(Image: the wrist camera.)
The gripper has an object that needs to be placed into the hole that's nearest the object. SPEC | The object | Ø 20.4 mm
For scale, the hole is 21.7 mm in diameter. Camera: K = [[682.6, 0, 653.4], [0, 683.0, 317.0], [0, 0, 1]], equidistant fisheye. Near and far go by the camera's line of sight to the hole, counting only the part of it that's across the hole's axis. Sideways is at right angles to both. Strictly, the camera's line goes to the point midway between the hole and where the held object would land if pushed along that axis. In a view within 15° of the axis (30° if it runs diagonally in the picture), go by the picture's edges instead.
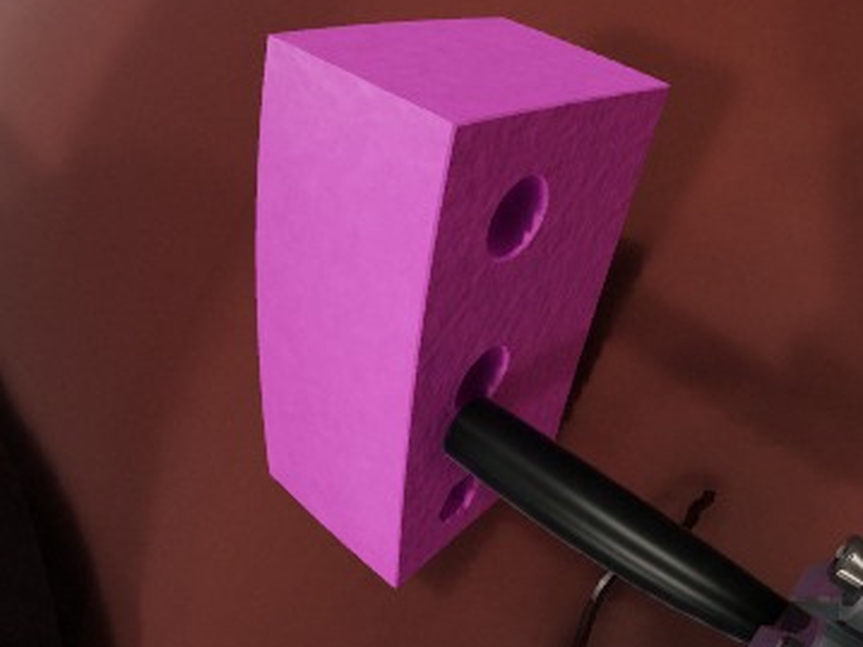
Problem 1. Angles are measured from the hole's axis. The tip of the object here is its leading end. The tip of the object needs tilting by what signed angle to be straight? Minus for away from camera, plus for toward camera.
-3°
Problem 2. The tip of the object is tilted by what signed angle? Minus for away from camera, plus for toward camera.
+3°
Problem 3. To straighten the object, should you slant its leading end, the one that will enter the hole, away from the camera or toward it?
away
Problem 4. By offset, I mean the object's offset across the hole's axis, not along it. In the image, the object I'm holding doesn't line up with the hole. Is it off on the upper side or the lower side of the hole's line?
lower
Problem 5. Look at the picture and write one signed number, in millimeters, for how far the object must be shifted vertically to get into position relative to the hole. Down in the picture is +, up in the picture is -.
-11.9 mm
